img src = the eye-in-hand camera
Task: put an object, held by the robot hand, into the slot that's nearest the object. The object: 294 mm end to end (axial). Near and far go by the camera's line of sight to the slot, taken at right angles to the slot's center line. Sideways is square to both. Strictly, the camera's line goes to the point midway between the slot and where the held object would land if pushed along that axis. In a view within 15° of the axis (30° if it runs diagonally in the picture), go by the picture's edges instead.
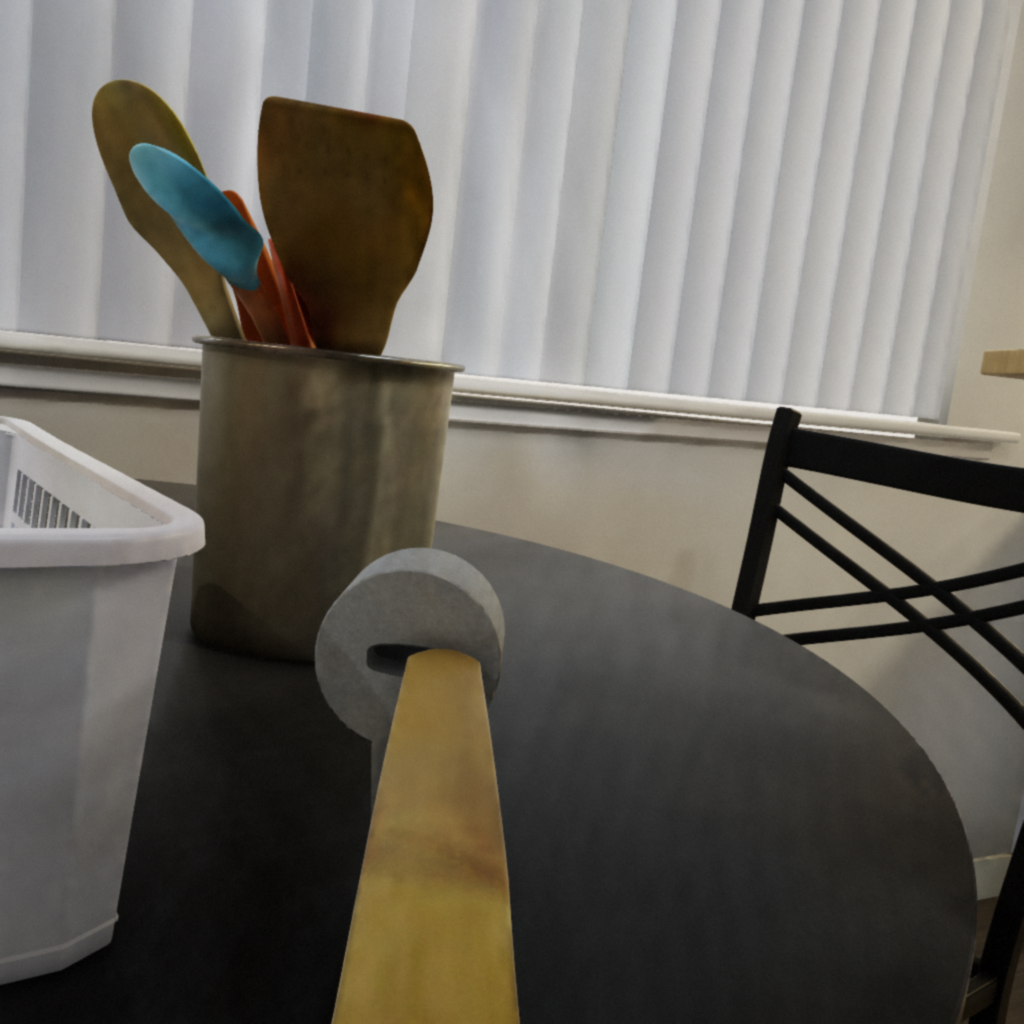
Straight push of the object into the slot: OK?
No. Swing the object's tail end 4 degrees to the left, pivoting on its leading end. Shift the object 9.2 mm to the left and 4.7 mm further from the camera. Then guide it straight in.
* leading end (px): (443, 659)
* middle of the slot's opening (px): (407, 661)
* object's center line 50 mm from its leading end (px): (439, 724)
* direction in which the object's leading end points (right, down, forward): [-0.05, -0.15, 0.99]
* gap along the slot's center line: 1.9 mm
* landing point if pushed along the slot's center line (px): (444, 657)
